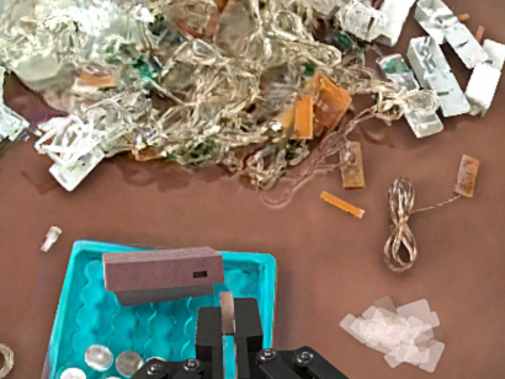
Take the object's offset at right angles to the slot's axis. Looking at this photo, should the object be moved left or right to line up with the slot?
It should be moved left.

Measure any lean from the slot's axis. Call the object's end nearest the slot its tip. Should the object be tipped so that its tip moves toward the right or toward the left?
Its tip should move toward the left.

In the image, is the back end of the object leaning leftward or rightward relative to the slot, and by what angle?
Leftward, 10°

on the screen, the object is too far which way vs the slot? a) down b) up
a

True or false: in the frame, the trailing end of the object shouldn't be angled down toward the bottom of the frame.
True
